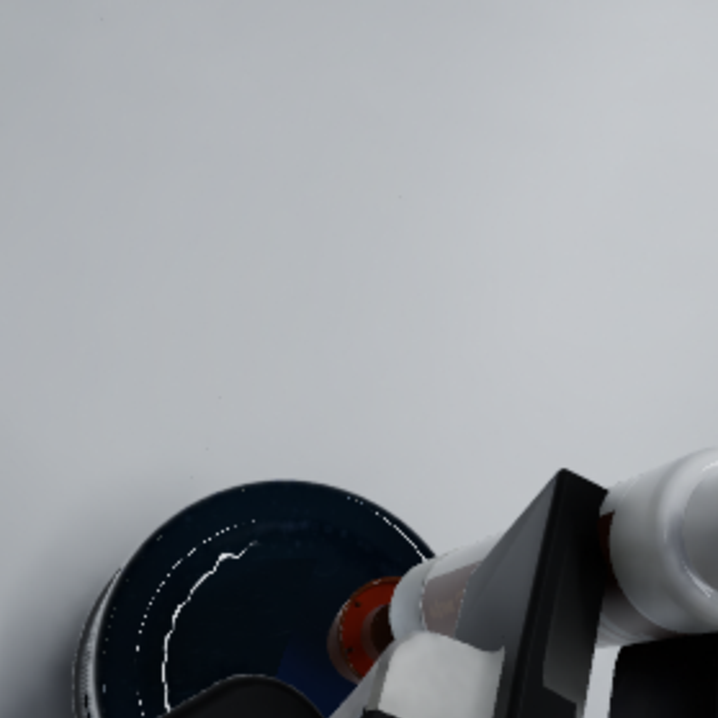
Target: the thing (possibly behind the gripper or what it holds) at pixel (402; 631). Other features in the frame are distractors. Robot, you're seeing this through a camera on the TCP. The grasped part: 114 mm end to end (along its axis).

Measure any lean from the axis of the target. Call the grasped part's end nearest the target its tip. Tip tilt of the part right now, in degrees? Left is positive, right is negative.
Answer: +3°
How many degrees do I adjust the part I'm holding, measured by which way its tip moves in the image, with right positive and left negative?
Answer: 3°
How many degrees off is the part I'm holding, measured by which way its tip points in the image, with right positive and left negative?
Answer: -3°
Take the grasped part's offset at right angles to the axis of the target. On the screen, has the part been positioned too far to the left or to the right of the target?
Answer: It has been positioned too far to the right.
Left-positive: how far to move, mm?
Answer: 4.4 mm
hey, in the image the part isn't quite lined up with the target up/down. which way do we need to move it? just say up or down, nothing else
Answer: down
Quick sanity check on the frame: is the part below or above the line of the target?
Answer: Above
